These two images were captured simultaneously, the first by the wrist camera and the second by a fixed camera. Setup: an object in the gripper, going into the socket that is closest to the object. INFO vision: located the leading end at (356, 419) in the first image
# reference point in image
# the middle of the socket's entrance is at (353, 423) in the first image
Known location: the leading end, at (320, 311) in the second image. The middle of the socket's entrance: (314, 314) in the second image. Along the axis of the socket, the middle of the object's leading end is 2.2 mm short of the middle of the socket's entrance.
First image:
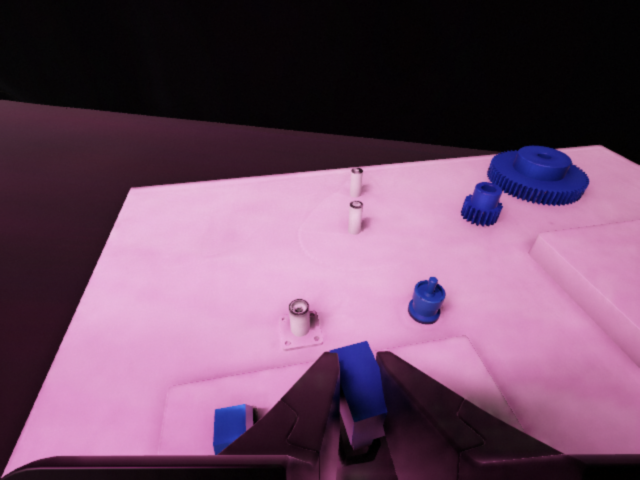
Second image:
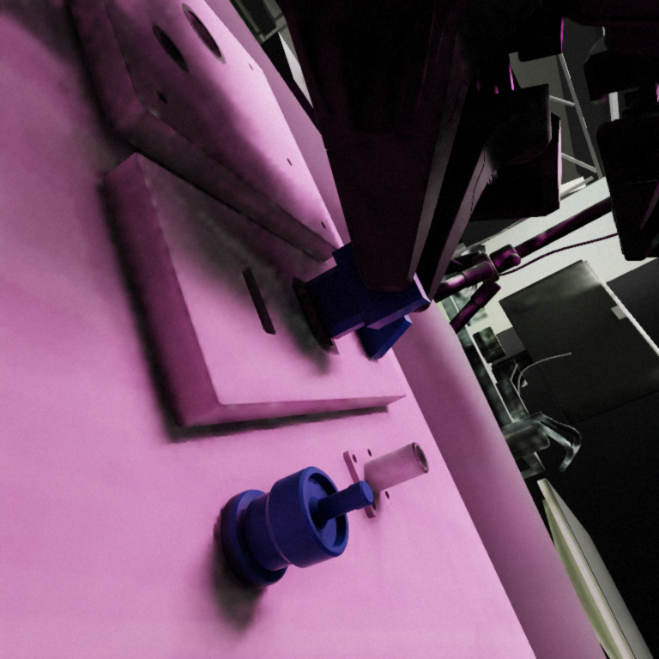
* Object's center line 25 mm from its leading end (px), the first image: (360, 380)
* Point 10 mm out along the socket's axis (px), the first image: (355, 410)
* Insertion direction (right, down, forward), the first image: [0.00, 0.76, 0.65]
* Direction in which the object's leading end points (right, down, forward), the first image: [0.02, 0.77, 0.64]
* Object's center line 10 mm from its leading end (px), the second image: (352, 293)
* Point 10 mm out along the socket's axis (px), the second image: (345, 297)
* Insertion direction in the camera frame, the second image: [-0.84, 0.46, 0.31]
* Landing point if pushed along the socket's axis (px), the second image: (313, 315)
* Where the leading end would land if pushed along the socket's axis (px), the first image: (355, 422)
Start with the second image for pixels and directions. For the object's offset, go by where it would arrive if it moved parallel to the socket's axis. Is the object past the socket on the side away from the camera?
No
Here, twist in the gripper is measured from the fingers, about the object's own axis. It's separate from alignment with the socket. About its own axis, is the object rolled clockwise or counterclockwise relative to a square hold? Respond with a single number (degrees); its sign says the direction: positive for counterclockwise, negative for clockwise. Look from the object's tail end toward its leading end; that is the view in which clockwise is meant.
16
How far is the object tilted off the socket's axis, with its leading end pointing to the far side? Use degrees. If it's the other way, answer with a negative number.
0
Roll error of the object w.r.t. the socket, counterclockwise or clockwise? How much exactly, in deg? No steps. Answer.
Counterclockwise, 5 degrees
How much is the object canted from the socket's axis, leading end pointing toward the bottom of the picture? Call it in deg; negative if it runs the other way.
-1
